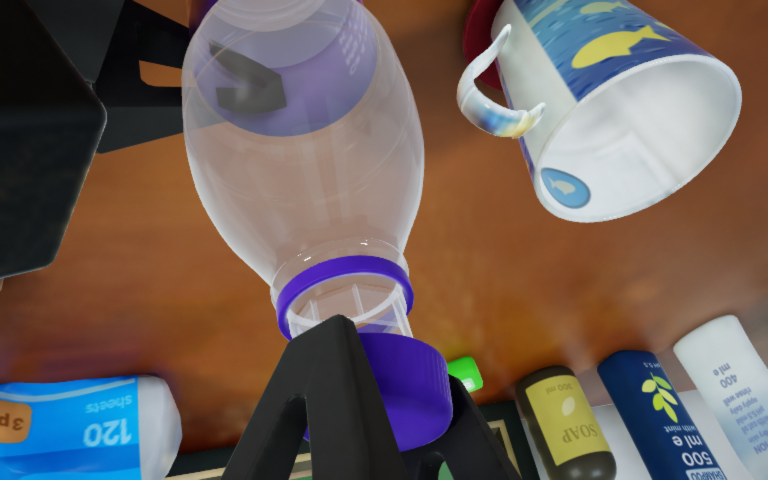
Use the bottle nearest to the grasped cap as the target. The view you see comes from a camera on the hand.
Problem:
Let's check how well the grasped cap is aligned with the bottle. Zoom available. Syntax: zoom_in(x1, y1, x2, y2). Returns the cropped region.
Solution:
zoom_in(180, 180, 470, 470)
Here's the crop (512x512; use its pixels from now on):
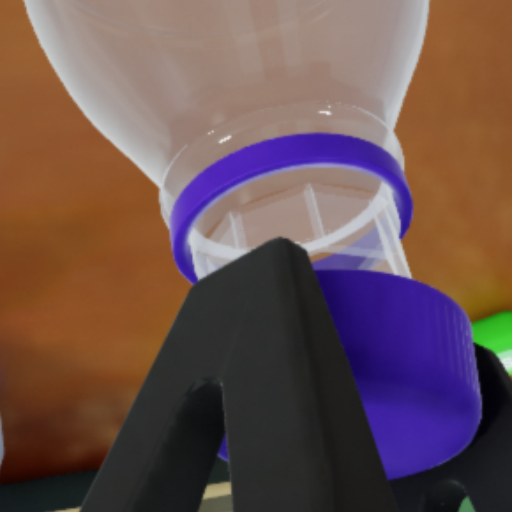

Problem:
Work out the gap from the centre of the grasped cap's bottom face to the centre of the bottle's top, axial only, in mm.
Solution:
4.8 mm

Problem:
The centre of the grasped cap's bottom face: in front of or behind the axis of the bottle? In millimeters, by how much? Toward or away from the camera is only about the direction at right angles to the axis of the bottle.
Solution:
In front, 0.3 mm

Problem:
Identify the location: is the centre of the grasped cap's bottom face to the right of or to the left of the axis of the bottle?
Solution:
Right

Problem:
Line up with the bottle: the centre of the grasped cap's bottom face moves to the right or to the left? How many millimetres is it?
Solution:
Left, 2.0 mm

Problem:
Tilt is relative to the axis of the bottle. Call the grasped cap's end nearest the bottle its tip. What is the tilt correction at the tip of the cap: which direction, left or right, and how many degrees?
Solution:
Left, 12°

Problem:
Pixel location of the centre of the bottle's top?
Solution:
(312, 306)

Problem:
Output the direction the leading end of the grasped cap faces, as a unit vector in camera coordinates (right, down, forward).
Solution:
[-0.02, -0.77, 0.64]

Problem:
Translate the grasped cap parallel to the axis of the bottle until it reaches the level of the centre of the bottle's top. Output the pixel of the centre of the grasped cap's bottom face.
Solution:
(329, 300)

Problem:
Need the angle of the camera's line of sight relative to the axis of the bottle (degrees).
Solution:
61°
